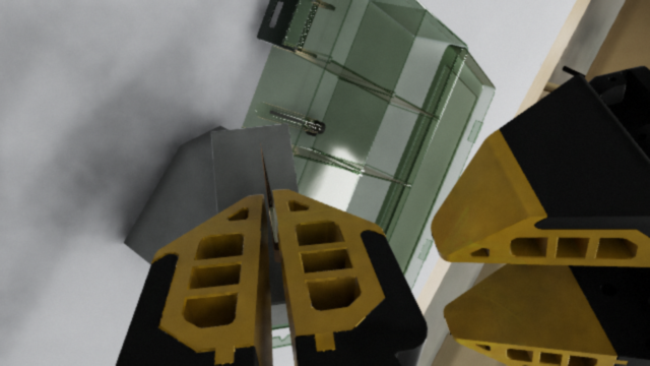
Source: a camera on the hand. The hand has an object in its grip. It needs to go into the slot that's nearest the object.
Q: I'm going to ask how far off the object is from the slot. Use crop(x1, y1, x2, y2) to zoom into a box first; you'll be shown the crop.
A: crop(100, 0, 460, 360)
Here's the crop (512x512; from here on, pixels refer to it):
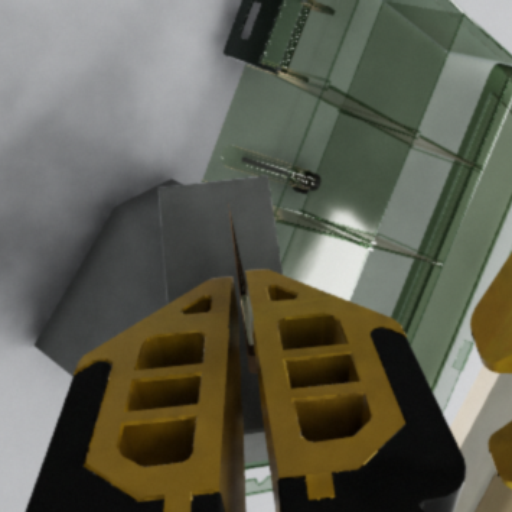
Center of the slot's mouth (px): [244, 281]
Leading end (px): [241, 267]
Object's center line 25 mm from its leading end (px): [237, 241]
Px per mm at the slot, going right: 3.9
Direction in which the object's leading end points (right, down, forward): [-0.07, 0.24, 0.97]
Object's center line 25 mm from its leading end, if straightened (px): [235, 216]
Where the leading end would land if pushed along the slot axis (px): [242, 281]
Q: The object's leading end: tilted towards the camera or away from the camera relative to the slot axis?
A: Away
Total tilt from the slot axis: 14 degrees
